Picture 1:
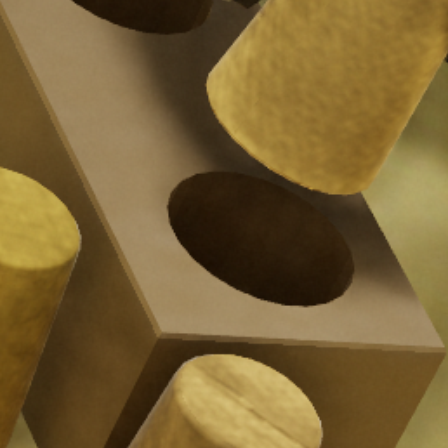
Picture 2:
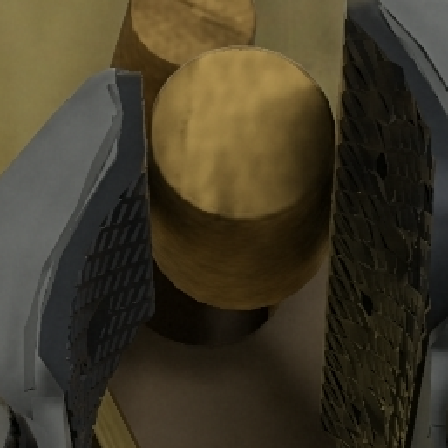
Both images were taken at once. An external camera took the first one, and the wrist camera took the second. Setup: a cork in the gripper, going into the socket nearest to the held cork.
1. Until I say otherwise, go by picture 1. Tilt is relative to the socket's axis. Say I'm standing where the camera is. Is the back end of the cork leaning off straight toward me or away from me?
Away
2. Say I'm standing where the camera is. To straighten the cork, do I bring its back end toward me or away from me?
Toward
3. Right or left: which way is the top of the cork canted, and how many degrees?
Right, 7 degrees
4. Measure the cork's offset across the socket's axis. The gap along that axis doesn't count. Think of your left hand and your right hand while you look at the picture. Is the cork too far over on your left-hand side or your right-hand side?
It's too far over on the left-hand side.
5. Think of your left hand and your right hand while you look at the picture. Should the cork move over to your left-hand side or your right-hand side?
It should move over to the right-hand side.
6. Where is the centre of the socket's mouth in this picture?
(261, 238)
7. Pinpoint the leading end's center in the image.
(288, 132)
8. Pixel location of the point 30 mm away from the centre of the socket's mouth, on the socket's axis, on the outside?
(361, 41)
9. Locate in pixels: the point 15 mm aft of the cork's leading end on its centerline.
(355, 33)
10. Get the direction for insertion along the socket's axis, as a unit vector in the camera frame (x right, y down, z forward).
[-0.38, 0.72, 0.57]
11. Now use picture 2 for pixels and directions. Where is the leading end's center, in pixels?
(239, 216)
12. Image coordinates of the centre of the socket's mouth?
(201, 255)
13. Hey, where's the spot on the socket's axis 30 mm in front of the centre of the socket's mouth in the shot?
(234, 160)
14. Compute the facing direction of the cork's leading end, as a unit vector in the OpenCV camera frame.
[0.01, 0.35, 0.94]
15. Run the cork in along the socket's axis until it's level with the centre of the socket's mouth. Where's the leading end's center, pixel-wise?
(223, 258)
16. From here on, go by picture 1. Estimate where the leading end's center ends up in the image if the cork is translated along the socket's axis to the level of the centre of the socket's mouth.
(239, 228)
